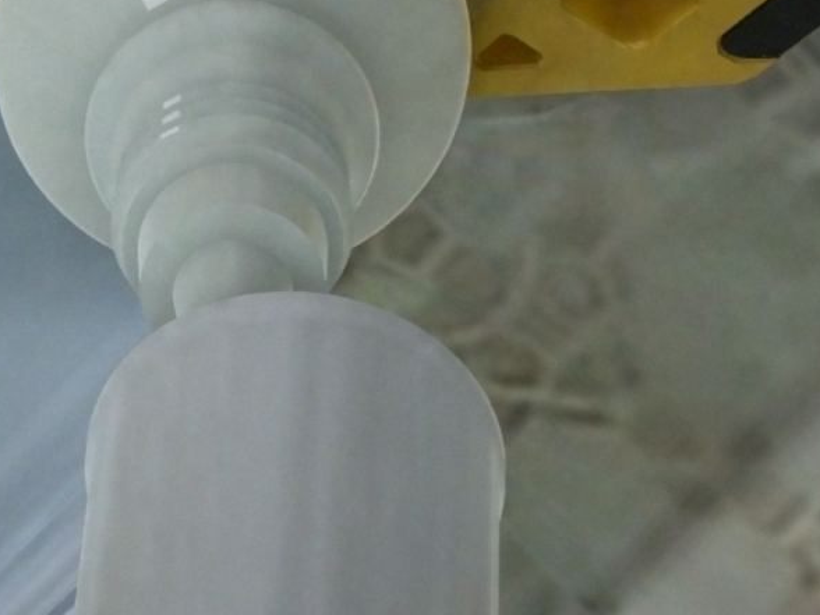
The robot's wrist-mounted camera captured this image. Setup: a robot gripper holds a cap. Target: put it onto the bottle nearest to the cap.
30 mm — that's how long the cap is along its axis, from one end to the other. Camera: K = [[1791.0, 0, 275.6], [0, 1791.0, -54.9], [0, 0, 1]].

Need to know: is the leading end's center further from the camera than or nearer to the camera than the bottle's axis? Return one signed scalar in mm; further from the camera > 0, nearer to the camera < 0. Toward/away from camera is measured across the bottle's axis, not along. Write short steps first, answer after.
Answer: Leading end at (295, 461), bottle at (233, 336)
Gap along the axis ≈ 11.4 mm
Pushed straight on, it lands at (291, 362)
Its miss has a component of 27.3 px further from the camera
Scale that way ≈ 13.61 px/mm
Offset = 27.3 / 13.61 = 2.0 mm
Answer: 2.0
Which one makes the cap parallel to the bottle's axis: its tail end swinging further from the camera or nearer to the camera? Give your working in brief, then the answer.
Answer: Leading end at (295, 461)
10 mm back along its center line: (287, 581)
If it were straight, that would be at (299, 566)
The difference has a component of 16.6 px further from the camera
At about 15.73 px/mm, that's 16.6 / 15.73 = 1.1 mm
Its tail end leans asin(1.1 / 10) = 6° that way, so its leading end points nearer to the camera
Answer: nearer
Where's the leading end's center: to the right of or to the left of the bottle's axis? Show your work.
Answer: Leading end at (295, 461), bottle at (233, 336)
Gap along the axis ≈ 11.4 mm
Pushed straight on, it lands at (291, 362)
Its miss has a component of 58.0 px to the right
Scale that way ≈ 15.28 px/mm
Offset = 58.0 / 15.28 = 3.8 mm
Answer: right
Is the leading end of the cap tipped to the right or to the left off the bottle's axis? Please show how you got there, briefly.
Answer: Leading end at (295, 461)
10 mm back along its center line: (287, 581)
If it were straight, that would be at (299, 566)
The difference has a component of 11.7 px to the left
At about 18.42 px/mm, that's 11.7 / 18.42 = 0.6 mm
Its tail end leans asin(0.6 / 10) = 3° that way, so its leading end points to the right
Answer: right
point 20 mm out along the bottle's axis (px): (229, 519)
